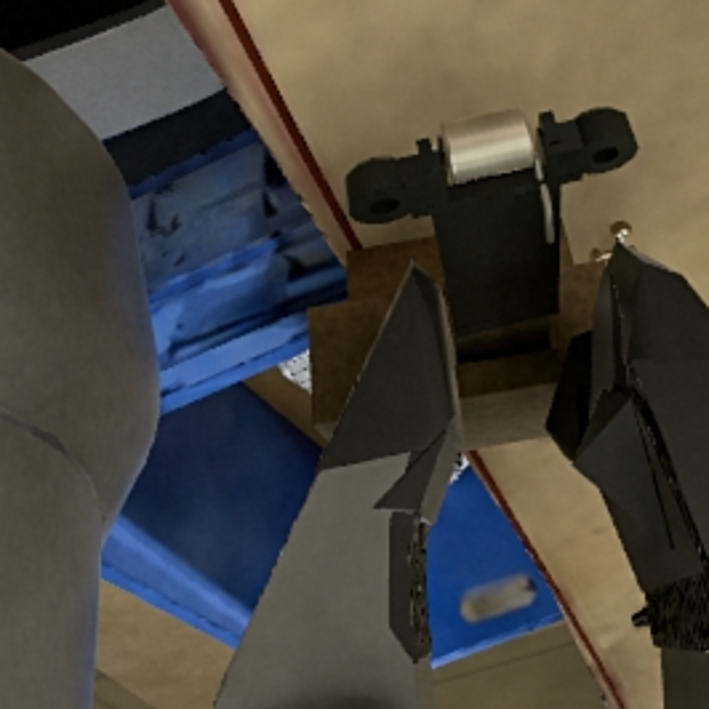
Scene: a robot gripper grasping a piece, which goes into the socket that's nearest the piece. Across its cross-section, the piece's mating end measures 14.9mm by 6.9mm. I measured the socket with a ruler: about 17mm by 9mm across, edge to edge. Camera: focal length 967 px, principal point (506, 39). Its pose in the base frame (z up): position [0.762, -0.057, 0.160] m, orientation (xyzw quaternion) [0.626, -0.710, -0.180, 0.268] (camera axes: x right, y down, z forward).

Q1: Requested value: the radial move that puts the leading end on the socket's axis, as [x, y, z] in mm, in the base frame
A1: [0.0, 0.3, 0.0]
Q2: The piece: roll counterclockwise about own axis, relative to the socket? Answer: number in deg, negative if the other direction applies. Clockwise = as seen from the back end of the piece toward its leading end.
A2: +5
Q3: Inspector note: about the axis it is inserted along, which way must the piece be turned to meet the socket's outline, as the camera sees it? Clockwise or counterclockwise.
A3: clockwise
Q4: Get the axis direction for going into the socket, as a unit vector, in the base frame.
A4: [-0.94, -0.01, -0.35]
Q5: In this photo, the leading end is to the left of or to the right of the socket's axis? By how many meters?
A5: 0.000 m
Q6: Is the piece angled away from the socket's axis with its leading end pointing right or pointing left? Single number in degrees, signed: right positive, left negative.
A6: 0
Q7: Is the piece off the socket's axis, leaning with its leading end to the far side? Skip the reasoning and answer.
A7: no
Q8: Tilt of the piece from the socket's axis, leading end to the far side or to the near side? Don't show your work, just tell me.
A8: near side
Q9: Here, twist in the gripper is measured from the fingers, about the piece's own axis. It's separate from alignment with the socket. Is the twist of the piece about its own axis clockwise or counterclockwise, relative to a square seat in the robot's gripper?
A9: counterclockwise
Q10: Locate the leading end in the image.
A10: (503, 307)
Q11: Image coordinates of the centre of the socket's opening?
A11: (502, 326)
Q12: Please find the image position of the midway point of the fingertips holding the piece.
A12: (502, 264)
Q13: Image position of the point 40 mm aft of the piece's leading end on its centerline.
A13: (489, 168)
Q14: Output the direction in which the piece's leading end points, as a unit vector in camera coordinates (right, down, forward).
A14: [0.03, 0.61, 0.79]
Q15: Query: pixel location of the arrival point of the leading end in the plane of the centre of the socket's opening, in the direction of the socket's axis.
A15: (504, 326)
